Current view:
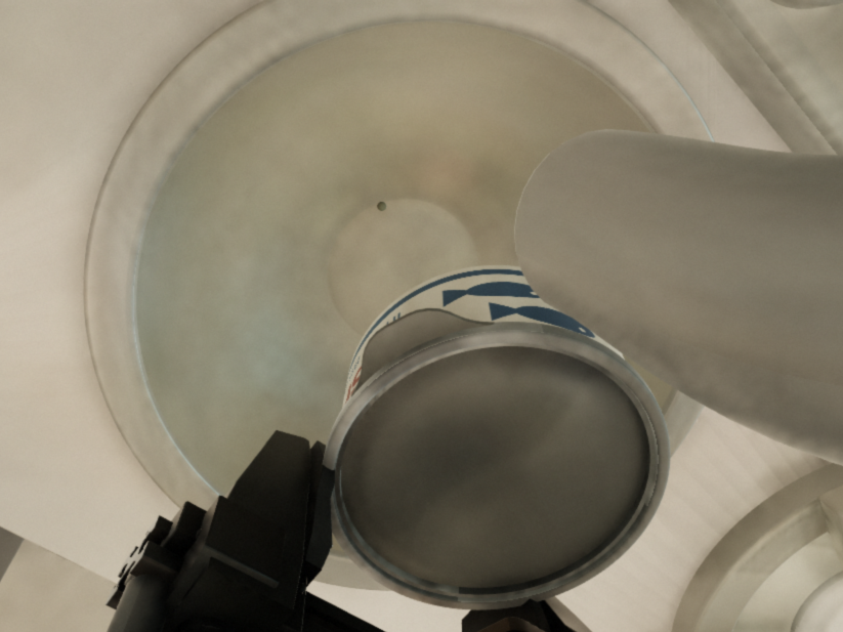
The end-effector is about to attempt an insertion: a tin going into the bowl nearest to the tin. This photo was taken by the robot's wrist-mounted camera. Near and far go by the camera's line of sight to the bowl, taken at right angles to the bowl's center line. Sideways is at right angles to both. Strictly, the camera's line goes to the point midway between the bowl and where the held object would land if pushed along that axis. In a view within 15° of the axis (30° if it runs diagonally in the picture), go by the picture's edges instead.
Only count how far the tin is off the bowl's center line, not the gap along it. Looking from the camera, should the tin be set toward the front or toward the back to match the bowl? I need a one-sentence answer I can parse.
It should be set toward the front.

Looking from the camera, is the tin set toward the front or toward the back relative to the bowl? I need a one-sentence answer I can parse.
It is set toward the back.

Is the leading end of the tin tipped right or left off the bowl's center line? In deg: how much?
10 degrees right

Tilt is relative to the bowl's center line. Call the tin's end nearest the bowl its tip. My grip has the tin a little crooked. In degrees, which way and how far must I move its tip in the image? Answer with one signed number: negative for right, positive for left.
10°

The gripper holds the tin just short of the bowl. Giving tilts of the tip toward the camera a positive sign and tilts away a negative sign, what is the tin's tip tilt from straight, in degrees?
+2°

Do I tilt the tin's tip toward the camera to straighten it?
No.

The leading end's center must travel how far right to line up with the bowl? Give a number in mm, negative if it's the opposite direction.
-5

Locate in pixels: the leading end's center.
(482, 395)

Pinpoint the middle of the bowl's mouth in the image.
(432, 336)

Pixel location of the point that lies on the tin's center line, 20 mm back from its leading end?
(489, 448)

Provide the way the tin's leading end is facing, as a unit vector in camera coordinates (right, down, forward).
[-0.01, -0.53, 0.85]

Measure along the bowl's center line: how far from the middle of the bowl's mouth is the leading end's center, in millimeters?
26 mm

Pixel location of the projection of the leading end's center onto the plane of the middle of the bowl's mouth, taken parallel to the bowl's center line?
(461, 350)

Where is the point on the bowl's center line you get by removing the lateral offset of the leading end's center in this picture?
(449, 380)
